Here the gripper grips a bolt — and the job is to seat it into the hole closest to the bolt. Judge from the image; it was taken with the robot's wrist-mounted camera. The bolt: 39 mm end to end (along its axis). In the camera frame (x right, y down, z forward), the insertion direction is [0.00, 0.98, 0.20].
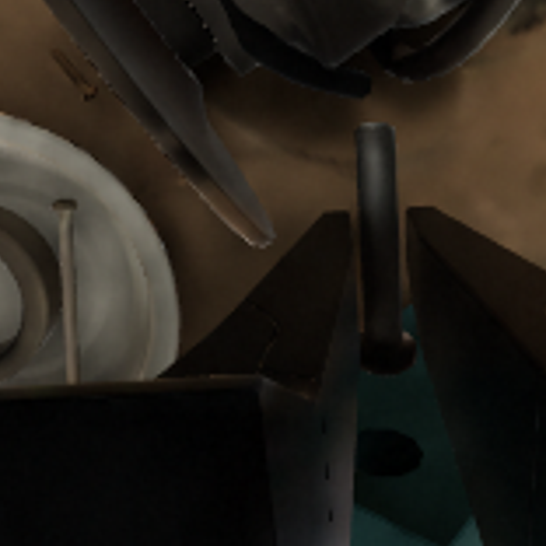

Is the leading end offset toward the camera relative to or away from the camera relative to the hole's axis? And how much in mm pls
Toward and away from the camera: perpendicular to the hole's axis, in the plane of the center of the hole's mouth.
0 mm
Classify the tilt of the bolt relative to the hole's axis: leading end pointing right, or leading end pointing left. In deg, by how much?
right, 3.8°
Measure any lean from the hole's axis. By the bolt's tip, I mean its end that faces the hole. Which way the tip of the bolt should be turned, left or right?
It should be turned to the left.
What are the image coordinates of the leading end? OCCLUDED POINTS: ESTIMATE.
[384, 366]
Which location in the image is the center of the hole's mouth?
[382, 451]
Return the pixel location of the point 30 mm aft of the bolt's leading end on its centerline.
[377, 184]
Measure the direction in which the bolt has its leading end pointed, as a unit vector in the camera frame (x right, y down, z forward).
[0.06, 0.98, 0.20]
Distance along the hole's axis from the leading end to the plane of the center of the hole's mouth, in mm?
15 mm
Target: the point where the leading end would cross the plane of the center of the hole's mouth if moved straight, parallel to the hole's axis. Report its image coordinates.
[382, 450]
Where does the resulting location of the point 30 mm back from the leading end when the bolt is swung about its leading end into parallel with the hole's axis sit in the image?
[390, 183]
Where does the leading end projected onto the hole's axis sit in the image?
[385, 368]
